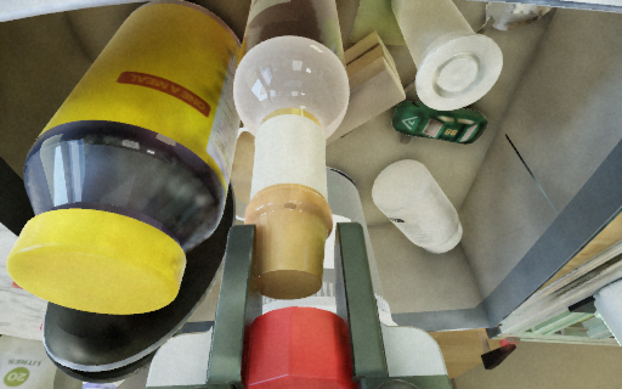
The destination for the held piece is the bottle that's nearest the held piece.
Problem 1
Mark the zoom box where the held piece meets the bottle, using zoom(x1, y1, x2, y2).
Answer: zoom(220, 209, 400, 389)
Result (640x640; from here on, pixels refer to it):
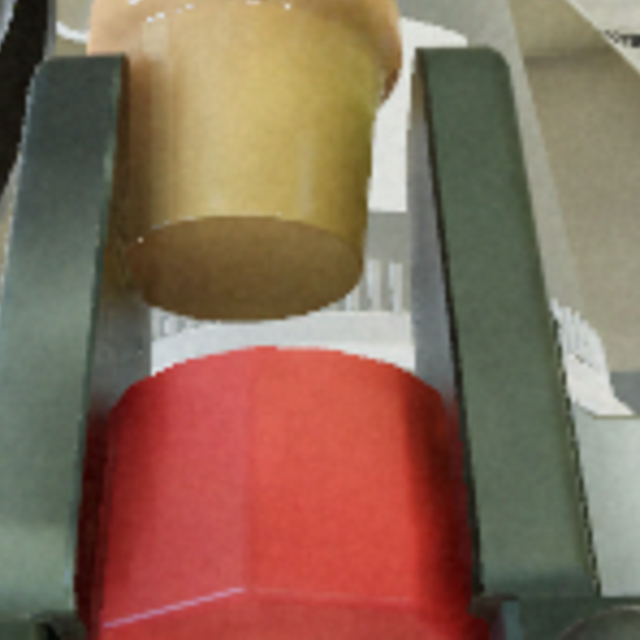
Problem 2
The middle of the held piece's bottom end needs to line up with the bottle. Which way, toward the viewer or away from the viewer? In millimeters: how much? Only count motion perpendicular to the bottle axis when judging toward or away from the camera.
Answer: 0.3 mm toward
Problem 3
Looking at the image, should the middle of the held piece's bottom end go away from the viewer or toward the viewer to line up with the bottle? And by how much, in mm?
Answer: 0.3 mm toward
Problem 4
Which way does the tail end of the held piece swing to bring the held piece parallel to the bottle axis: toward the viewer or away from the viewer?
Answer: away
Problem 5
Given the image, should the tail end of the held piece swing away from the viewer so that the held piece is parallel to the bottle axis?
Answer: yes
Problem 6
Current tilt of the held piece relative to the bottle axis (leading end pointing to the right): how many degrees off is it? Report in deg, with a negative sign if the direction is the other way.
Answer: 0
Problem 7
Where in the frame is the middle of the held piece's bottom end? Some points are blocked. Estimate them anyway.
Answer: (280, 436)
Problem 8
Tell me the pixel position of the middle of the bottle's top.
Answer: (240, 274)
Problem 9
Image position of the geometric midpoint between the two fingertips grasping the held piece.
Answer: (275, 115)
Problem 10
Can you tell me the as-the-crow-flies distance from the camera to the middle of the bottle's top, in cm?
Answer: 9.3 cm
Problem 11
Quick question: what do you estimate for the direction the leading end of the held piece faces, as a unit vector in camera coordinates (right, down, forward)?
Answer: [-0.03, -0.66, 0.75]
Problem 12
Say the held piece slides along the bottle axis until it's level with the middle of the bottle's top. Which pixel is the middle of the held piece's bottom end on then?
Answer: (280, 275)
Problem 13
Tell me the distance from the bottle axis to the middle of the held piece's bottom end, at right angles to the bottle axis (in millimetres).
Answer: 2.9
